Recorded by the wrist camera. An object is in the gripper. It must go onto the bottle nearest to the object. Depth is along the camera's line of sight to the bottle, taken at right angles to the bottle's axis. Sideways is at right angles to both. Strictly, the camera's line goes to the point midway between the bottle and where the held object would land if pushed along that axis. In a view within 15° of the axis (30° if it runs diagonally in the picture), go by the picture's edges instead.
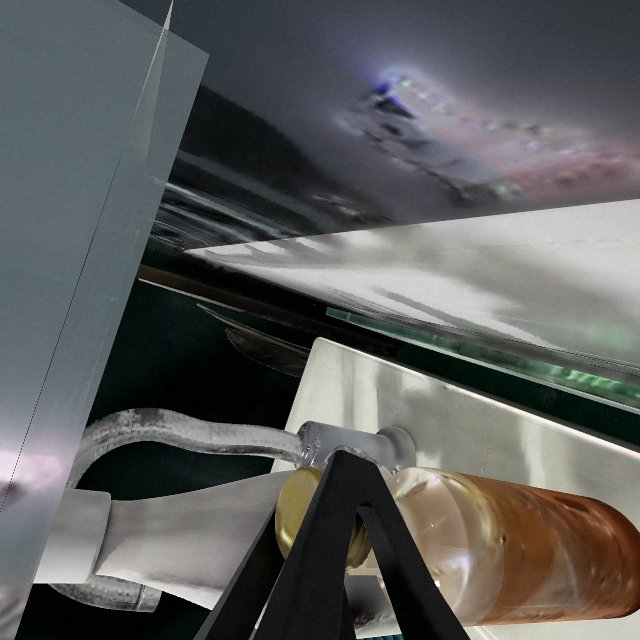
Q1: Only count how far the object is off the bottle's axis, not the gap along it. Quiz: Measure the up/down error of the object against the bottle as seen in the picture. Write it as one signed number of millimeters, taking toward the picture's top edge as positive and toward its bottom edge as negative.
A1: +4.1 mm
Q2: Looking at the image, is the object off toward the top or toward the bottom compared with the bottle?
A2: It's off toward the top of the image.
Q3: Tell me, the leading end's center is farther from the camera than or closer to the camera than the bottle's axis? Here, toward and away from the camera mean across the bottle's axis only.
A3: Closer
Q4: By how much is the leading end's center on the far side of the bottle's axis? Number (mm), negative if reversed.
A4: -5.0
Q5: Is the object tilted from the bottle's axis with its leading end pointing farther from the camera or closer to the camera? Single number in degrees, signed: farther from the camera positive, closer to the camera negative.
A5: 4
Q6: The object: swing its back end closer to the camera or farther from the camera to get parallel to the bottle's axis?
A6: Farther
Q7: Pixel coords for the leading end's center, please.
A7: (346,519)
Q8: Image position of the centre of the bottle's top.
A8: (351,535)
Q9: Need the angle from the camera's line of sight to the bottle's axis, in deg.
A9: 55
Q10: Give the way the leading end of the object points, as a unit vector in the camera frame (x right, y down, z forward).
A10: [0.81, 0.31, 0.50]
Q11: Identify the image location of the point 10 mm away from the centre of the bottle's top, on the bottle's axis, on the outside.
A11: (324,533)
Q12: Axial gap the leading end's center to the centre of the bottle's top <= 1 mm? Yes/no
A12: No
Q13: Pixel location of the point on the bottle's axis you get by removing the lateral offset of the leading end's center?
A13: (336,534)
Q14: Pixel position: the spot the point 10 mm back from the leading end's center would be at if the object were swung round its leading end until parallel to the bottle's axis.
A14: (317,516)
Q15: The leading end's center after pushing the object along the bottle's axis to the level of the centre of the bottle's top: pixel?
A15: (361,520)
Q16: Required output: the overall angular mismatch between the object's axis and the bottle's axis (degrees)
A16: 4
